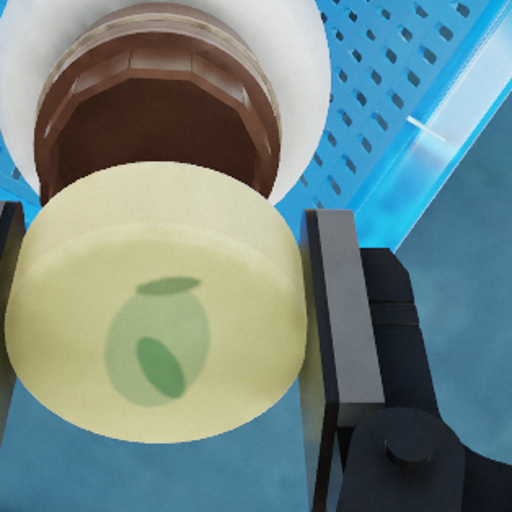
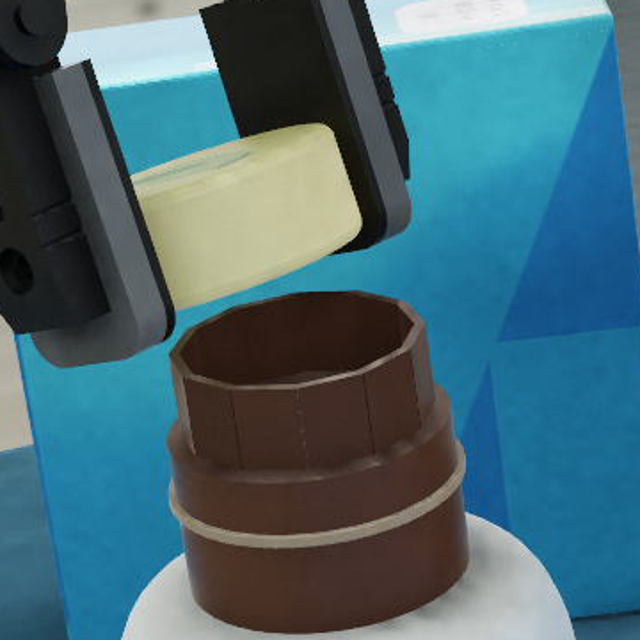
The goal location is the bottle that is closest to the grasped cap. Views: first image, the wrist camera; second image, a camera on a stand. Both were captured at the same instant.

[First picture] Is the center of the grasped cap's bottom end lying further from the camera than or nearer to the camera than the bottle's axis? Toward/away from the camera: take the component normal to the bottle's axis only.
Further
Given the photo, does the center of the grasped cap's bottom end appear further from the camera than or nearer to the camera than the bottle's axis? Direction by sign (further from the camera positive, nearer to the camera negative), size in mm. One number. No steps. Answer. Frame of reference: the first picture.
11
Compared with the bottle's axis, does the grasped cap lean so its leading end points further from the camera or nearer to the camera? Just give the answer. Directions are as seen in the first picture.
Nearer
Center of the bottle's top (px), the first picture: [155, 180]
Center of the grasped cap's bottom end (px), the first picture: [161, 270]
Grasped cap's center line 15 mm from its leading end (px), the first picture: [157, 347]
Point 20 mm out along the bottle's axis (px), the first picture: [150, 236]
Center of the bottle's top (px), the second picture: [296, 338]
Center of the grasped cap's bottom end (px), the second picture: [223, 276]
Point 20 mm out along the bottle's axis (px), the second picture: [275, 196]
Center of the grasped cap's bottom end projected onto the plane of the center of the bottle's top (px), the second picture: [231, 328]
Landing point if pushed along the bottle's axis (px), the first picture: [163, 248]
